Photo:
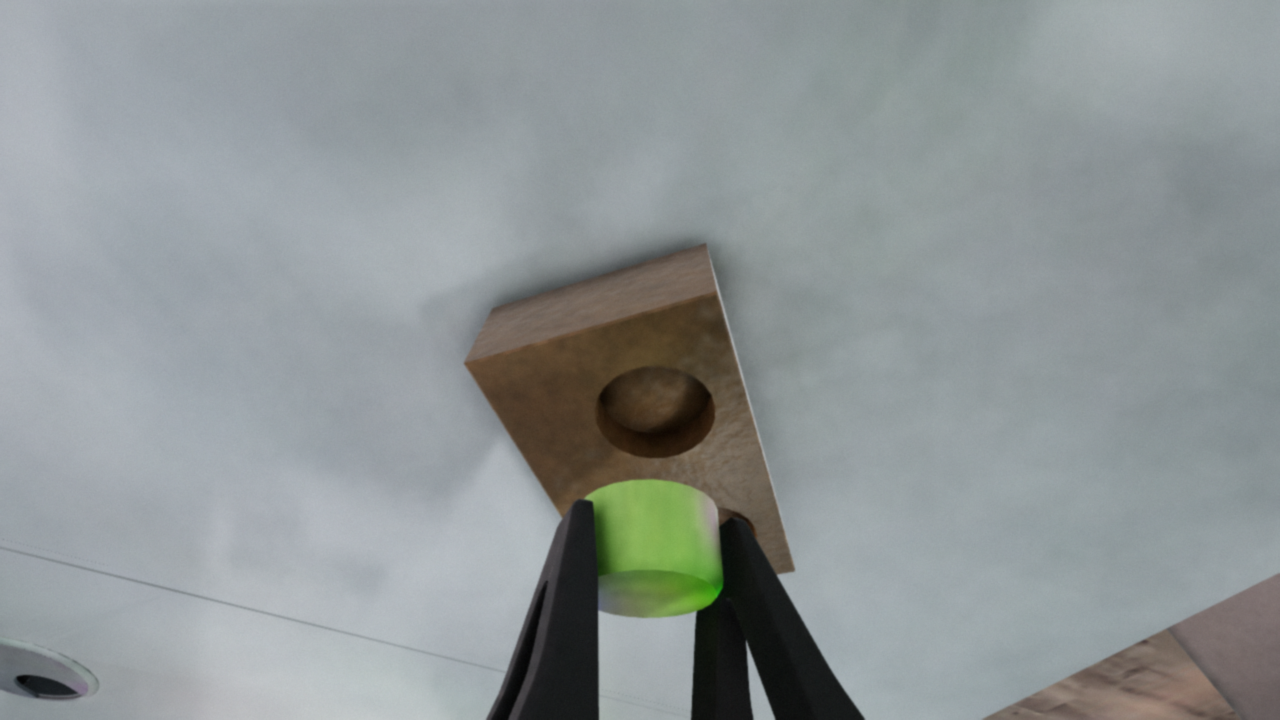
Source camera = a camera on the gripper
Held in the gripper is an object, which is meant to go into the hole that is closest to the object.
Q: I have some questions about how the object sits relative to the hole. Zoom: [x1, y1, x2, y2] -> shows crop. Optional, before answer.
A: [420, 280, 780, 640]
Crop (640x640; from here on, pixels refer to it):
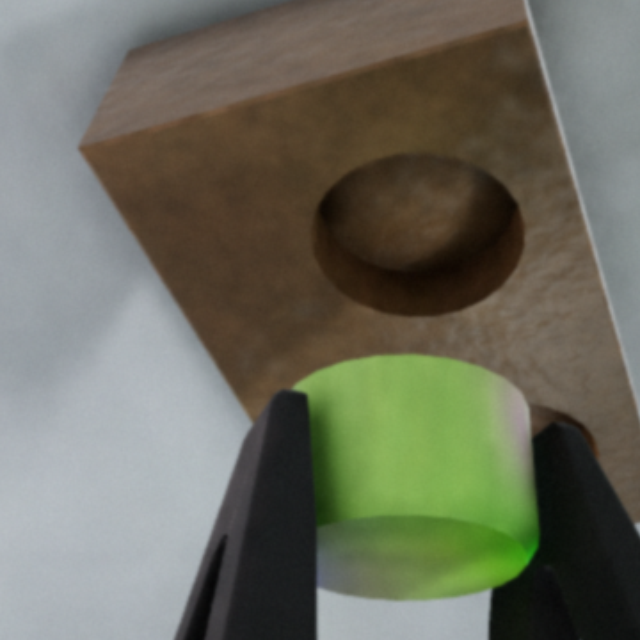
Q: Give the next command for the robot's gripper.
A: Swing the object's tail end 13° closer to the camera, pivoting on its leading end. Shift the object 1.8 mm right and 4.6 mm closer to the camera. Then slide it straight in.
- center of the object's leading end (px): (404, 417)
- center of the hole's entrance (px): (417, 240)
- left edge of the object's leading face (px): (281, 417)
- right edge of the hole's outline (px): (525, 240)
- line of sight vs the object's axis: 64°
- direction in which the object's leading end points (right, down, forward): [0.01, -0.73, 0.68]
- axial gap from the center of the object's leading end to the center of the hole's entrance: 28.1 mm
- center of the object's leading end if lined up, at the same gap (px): (419, 392)
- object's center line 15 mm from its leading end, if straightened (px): (403, 528)
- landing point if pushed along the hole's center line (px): (405, 263)
